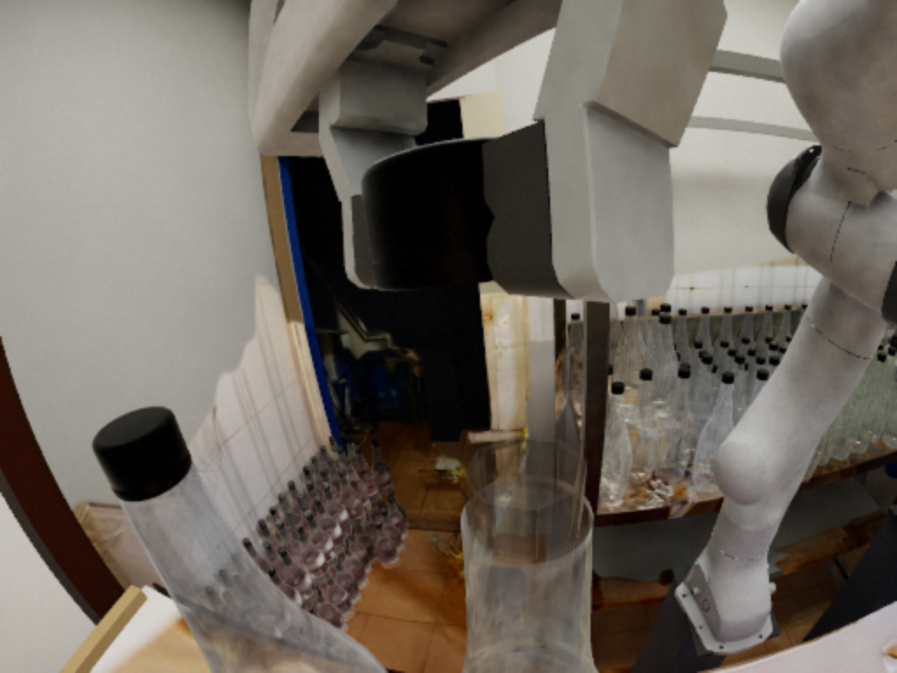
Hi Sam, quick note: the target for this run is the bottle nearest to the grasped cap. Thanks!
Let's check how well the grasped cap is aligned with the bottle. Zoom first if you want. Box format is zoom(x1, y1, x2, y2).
zoom(250, 0, 790, 540)
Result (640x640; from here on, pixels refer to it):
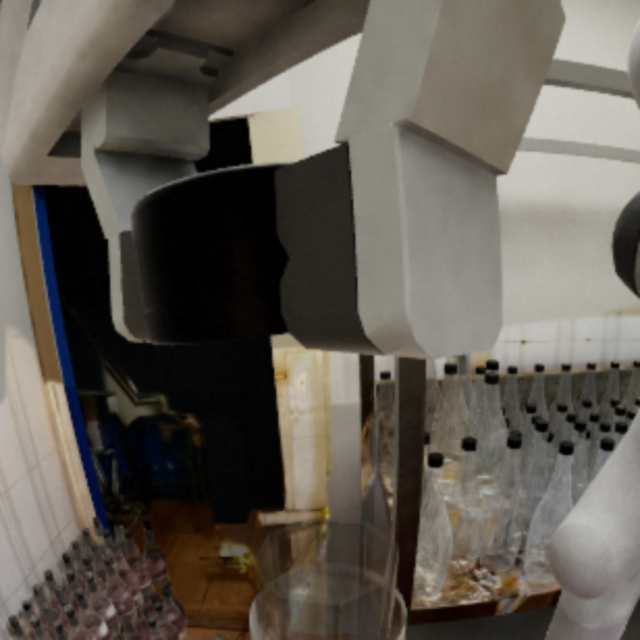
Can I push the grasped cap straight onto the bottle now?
Not yet. Tilt the grasped cap's back end 2° to the right and 4° toward the viewer, pivoting on its lower end. Move the grasped cap 7 mm to the right and 2 mm away from the viewer. Then push it straight on.
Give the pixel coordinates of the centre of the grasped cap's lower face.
(264, 323)
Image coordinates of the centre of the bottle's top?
(326, 555)
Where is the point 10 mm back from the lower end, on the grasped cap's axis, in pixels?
(253, 246)
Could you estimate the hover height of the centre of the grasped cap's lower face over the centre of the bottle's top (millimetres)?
38
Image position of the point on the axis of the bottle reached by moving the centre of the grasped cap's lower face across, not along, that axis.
(314, 316)
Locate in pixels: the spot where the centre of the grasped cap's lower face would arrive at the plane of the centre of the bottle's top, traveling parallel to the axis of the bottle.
(285, 565)
